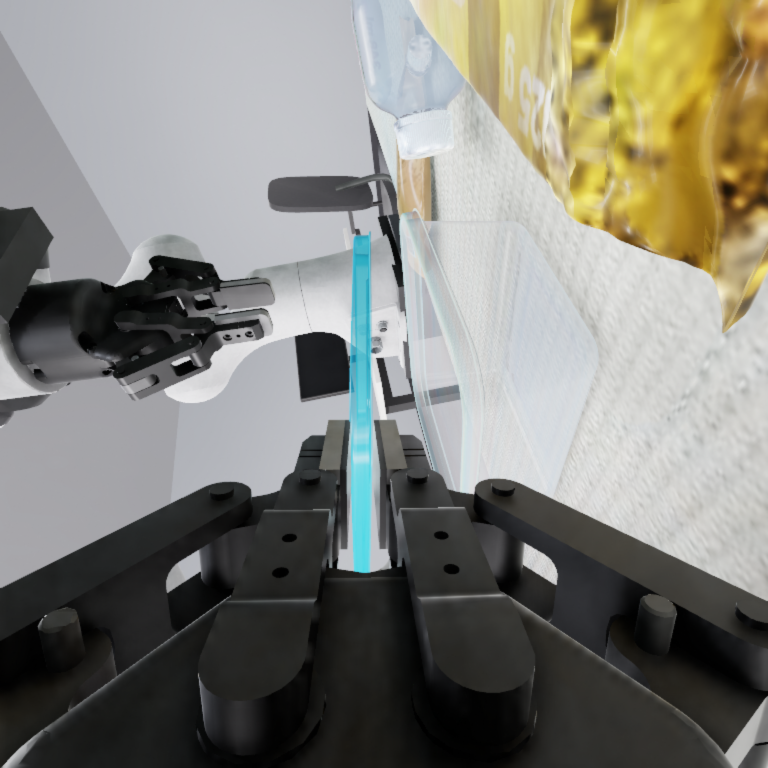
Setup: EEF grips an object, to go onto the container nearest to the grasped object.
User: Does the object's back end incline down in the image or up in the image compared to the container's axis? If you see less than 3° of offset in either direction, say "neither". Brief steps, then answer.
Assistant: Leading end at (369, 421)
10 mm back along its center line: (347, 421)
If it were straight, that would be at (347, 425)
The difference has a component of 4.3 px up in the image
At about 2.23 px/mm, that's 4.3 / 2.23 = 1.9 mm
Its back end leans asin(1.9 / 10) = 11° that way, so its leading end points down in the image
=> Up
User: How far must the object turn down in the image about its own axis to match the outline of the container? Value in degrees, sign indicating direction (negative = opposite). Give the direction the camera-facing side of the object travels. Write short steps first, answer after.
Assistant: Across its leading end, its midline runs from (369, 336) to (370, 540)
Matched to the container, that would run from (369, 333) to (370, 543)
So it's rolled about 2° up in the image
=> 2
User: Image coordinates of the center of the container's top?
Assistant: (429, 390)
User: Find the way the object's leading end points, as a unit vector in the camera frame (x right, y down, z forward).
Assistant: [1.00, 0.00, 0.04]
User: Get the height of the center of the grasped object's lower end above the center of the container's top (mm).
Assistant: 30.6
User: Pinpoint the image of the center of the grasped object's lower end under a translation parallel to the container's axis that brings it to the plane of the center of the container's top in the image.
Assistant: (436, 408)
